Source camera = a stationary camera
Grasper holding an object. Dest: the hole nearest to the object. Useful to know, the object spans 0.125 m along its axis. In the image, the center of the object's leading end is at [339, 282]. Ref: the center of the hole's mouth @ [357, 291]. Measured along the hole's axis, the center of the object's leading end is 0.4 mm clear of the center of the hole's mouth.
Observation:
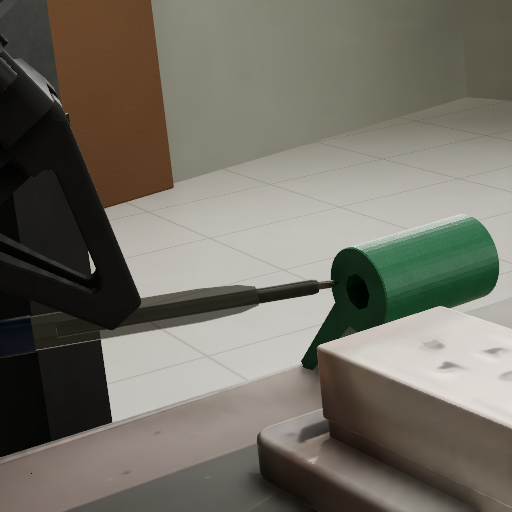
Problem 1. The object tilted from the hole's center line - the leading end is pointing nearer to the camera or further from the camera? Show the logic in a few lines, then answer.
If it were straight, the object would be seen about 56° from end-on
It's seen about 77° from end-on
Its tail end leans 77 - 56 = 21° further from the camera, so its leading end points nearer to the camera
So: Nearer
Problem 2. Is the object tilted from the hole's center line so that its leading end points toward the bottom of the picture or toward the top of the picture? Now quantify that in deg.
8° down
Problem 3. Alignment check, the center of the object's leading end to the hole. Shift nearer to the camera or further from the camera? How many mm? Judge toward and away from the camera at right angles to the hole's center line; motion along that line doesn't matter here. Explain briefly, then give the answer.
Leading end at [339, 282], hole at [357, 291]
Gap along the axis ≈ 0.4 mm
Pushed straight in, it lands at [340, 282]
Its miss has a component of 13.7 px further from the camera
Scale that way ≈ 1.61 px/mm
Offset = 13.7 / 1.61 = 8.5 mm
So: 8.5 mm nearer
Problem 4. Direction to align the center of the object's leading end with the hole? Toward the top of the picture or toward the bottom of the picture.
Down
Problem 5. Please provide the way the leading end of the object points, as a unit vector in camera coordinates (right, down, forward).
[0.97, -0.16, 0.17]
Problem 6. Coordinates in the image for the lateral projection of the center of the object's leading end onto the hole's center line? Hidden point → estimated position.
[356, 292]
